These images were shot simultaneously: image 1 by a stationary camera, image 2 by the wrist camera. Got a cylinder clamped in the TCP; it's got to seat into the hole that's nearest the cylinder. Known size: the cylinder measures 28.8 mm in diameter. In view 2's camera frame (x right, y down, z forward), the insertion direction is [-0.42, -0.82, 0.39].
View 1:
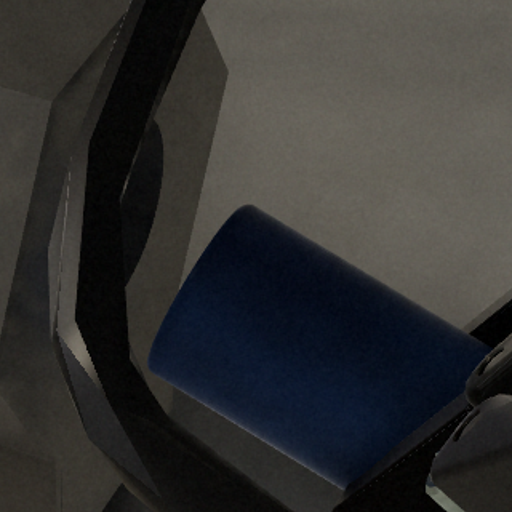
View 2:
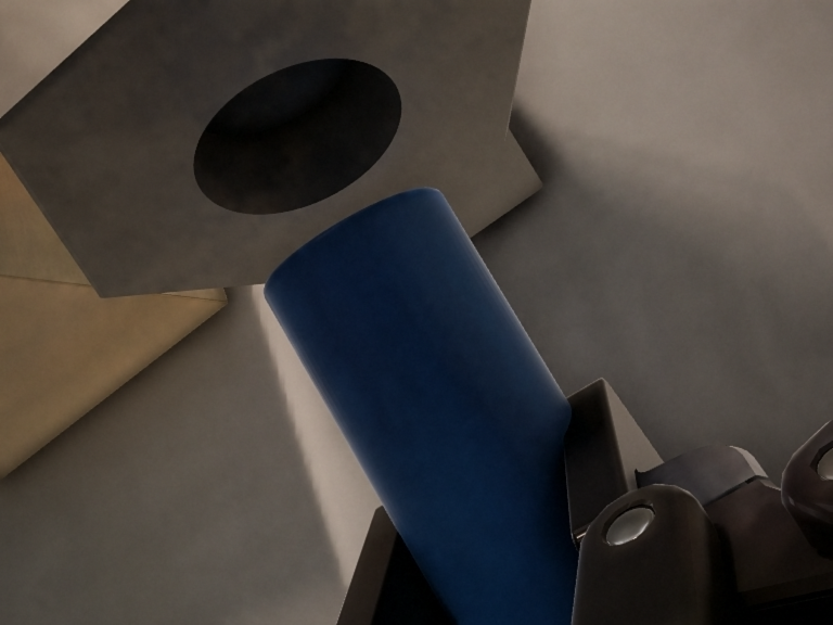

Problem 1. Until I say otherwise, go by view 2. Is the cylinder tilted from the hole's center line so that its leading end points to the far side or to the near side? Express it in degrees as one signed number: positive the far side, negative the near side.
-17
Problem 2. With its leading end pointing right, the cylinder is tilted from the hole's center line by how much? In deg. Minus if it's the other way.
-4
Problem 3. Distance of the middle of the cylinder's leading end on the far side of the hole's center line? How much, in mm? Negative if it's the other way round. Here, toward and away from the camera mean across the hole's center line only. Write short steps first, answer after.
View 2: leading end at [350, 240], hole at [301, 143]
View 1: leading end at [195, 284], hole at [119, 216]
Let g be the gap along the axis, d the offset away from view 2's camera, and s the offset to the right in view 2
s ≈ 0.1 mm
In view 2 it looks 14.9 mm out along the axis: 0.8 g + 0.59 d = 14.9
In view 1 it looks 6.3 mm across the axis (down is positive): 0.92 d - 0.39 s = 6.3
Solving: g = 13.5 mm, d = 6.9 mm
=> 6.9
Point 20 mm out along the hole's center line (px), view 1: [243, 253]
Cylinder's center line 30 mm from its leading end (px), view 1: [370, 390]
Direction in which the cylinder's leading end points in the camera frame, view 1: [-0.85, -0.51, 0.16]
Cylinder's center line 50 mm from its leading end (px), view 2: [535, 555]
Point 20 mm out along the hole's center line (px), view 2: [358, 257]
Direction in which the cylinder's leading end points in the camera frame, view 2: [-0.51, -0.86, 0.10]
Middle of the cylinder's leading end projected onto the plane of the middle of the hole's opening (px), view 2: [315, 168]
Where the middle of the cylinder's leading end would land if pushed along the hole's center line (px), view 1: [113, 259]
